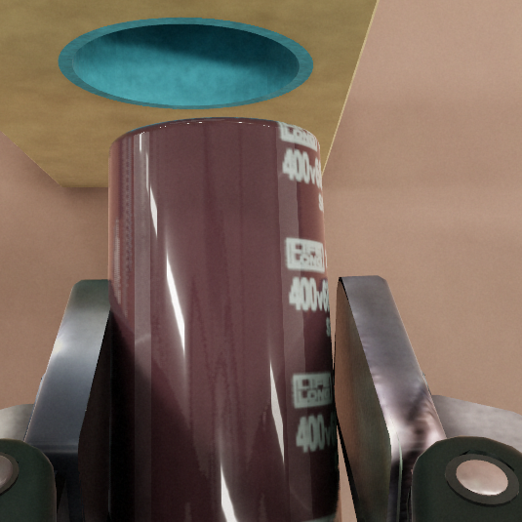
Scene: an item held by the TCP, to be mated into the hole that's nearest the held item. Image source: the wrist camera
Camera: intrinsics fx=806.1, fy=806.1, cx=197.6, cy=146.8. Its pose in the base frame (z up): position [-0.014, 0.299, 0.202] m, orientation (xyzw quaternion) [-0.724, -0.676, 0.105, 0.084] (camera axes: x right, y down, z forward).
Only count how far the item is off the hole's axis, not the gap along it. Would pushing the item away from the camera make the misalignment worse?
Yes

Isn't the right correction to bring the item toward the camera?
Yes

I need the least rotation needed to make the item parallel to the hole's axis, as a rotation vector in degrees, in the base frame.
[0, -1, -2]

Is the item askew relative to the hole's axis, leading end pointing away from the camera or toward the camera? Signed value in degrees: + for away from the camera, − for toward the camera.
-1

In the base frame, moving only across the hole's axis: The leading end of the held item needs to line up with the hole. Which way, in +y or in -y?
-y

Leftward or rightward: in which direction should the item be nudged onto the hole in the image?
Leftward

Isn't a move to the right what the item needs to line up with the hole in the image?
No

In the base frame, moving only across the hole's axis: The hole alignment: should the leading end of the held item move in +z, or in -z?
+z

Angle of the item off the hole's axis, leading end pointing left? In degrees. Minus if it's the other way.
+2

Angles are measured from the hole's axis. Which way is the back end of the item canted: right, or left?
It's canted right.
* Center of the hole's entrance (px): (185, 70)
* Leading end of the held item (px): (213, 143)
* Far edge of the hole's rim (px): (187, 105)
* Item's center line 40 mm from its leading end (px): (221, 434)
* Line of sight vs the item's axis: 76 deg
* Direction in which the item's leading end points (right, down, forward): [-0.02, -0.97, 0.24]
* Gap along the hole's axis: 10.7 mm
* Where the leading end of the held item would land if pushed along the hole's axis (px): (214, 74)
